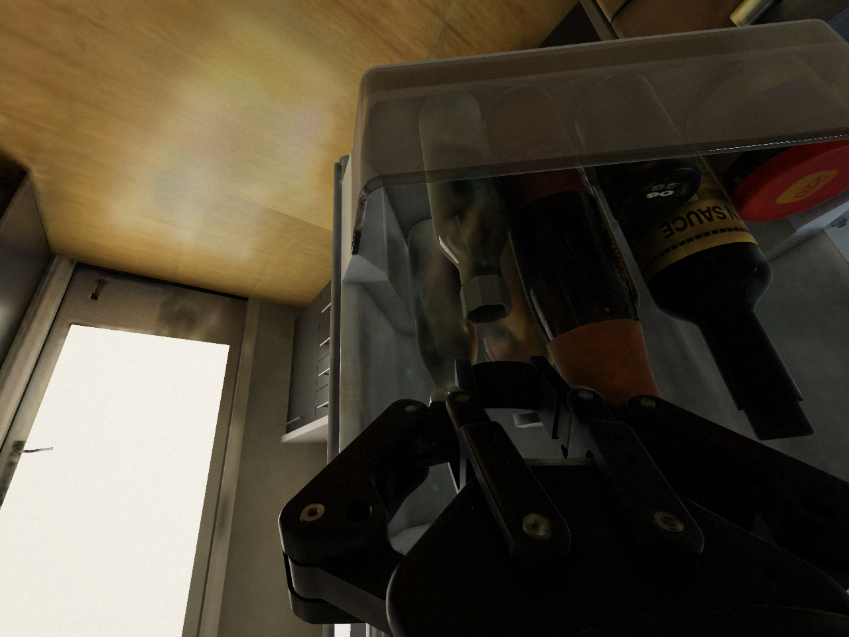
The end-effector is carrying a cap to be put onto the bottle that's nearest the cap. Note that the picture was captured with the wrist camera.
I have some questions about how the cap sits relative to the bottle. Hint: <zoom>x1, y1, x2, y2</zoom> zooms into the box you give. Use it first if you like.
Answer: <zoom>380, 270, 580, 470</zoom>
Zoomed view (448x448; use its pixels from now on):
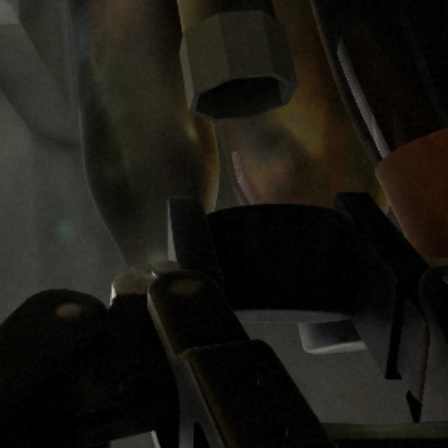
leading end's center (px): [274, 219]
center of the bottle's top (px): [241, 99]
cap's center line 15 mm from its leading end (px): [277, 292]
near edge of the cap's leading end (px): [270, 202]
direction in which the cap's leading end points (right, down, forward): [0.03, -0.94, 0.34]
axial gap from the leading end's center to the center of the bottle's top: 30.0 mm
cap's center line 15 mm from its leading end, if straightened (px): [289, 290]
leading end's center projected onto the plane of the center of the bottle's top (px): [247, 91]
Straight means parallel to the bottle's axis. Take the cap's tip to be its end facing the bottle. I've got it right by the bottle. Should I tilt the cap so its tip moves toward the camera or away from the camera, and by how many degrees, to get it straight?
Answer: Tip away from the camera, 3°
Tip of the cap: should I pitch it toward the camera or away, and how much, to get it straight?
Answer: Away, 3°
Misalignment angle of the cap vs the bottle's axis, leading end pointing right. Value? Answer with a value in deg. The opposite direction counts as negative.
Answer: +9
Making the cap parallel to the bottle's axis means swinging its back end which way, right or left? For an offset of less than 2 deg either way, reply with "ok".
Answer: right
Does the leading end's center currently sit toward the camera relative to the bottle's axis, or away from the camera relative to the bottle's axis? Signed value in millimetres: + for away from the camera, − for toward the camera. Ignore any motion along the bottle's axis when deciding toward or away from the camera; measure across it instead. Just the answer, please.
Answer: -3.6
